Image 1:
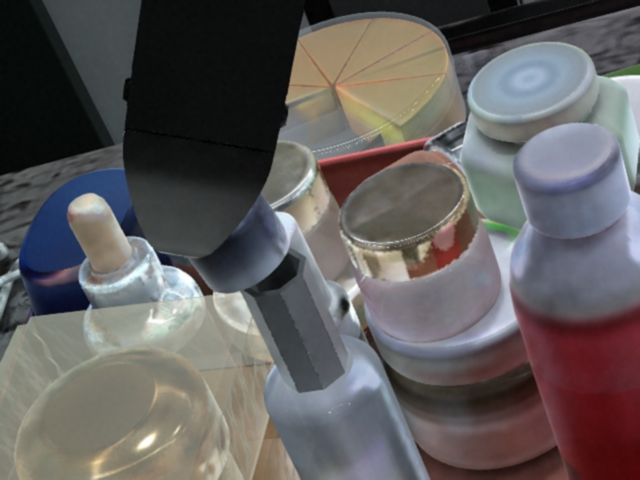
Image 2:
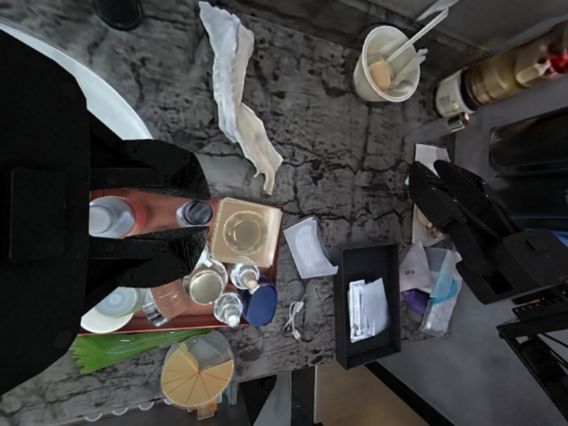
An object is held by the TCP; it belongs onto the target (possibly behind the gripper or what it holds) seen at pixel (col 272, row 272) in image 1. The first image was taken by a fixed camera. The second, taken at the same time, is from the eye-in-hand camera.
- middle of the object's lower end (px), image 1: [247, 258]
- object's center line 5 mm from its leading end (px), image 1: [236, 242]
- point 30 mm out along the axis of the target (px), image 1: [224, 168]
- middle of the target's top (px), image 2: [190, 216]
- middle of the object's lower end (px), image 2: [193, 212]
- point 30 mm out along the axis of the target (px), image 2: [190, 217]
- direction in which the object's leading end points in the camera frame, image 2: [-0.50, -0.02, 0.87]
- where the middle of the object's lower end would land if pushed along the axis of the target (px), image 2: [193, 212]
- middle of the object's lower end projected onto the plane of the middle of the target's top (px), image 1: [260, 285]
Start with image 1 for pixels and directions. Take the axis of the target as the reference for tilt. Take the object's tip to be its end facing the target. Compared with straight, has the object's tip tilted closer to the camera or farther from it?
Closer to the camera.
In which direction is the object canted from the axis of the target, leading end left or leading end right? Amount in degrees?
right, 9°
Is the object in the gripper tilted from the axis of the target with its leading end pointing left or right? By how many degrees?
right, 9°
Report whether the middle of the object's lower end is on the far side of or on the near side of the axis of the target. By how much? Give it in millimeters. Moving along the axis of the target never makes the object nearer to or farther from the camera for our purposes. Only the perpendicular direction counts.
near side, 3 mm
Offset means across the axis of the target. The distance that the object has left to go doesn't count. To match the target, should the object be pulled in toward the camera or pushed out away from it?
Pushed out
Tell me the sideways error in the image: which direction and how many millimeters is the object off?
Left, 4 mm
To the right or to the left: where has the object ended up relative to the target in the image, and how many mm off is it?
To the left, 4 mm
